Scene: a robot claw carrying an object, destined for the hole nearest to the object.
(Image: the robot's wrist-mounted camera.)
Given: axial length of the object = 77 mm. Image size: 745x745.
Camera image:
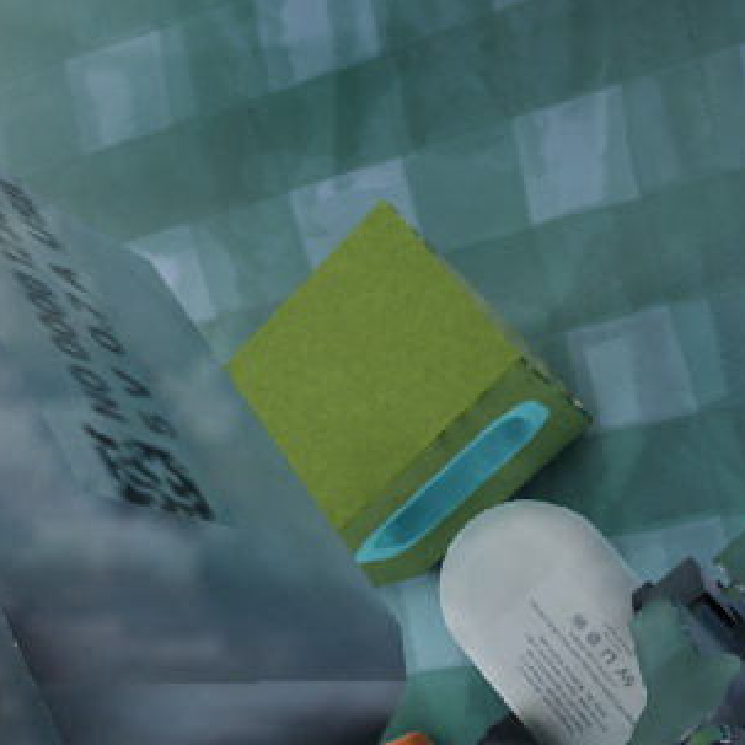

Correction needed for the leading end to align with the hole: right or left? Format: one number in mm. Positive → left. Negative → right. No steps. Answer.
-1.7
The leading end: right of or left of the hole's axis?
Left
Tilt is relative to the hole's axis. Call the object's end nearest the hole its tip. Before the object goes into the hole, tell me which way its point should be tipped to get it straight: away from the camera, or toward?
Toward
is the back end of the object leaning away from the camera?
no
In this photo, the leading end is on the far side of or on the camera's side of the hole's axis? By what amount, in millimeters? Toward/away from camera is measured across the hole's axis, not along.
Can't tell exactly from this view: somewhere between 11.0 mm to the camera's side and 0.0 mm. A closer look or another angle would help.
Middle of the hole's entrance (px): (455, 485)
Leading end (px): (477, 523)
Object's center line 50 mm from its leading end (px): (628, 704)
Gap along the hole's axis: 10.0 mm
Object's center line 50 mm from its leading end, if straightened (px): (627, 702)
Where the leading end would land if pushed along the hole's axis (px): (448, 489)
